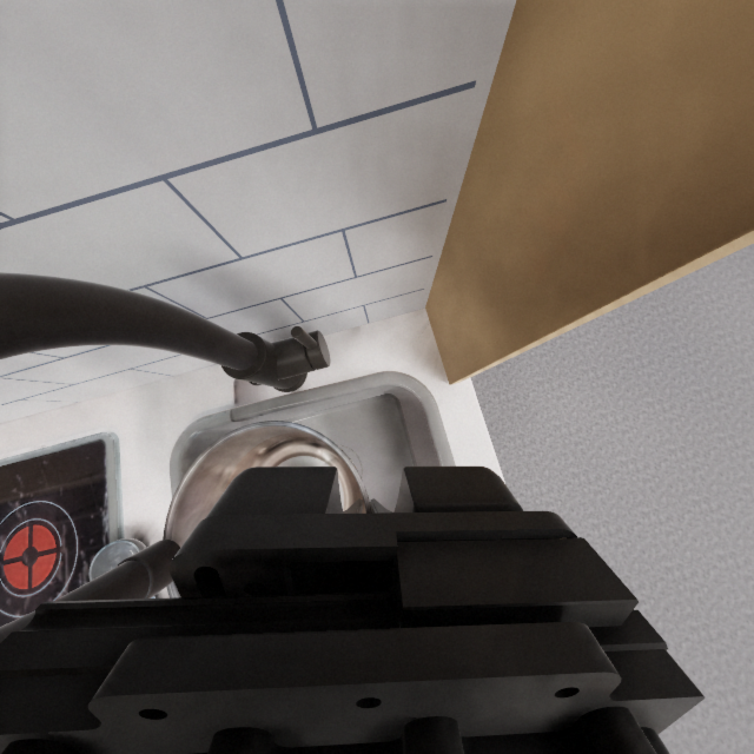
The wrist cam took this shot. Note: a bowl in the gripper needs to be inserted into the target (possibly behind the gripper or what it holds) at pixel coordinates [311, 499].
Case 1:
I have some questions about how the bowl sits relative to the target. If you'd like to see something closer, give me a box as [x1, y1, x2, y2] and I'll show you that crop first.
[100, 210, 560, 670]
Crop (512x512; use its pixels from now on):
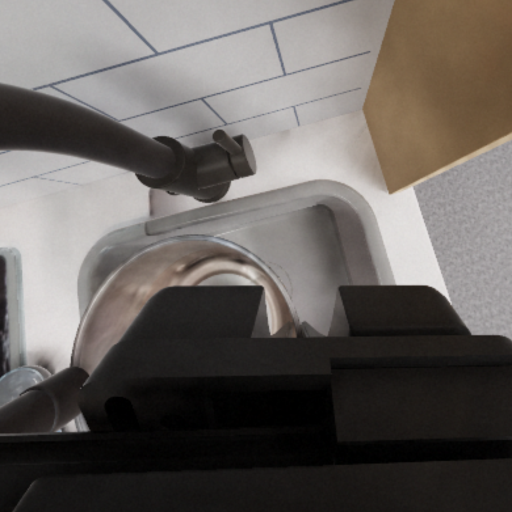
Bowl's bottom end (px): [224, 323]
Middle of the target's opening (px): [235, 321]
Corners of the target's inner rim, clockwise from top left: [84, 250], [351, 180], [417, 408], [105, 480]
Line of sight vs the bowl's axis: 27 deg
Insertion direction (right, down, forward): [0.07, 0.16, 0.98]
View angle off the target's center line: 26 deg
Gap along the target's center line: 18.6 mm
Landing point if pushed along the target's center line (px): [234, 314]

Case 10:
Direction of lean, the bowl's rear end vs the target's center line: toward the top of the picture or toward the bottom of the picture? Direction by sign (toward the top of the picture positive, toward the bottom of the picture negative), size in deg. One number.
3

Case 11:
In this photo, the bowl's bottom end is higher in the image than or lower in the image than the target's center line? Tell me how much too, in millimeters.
5.3 mm higher

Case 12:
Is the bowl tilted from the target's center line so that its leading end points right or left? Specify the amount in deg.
1 deg right
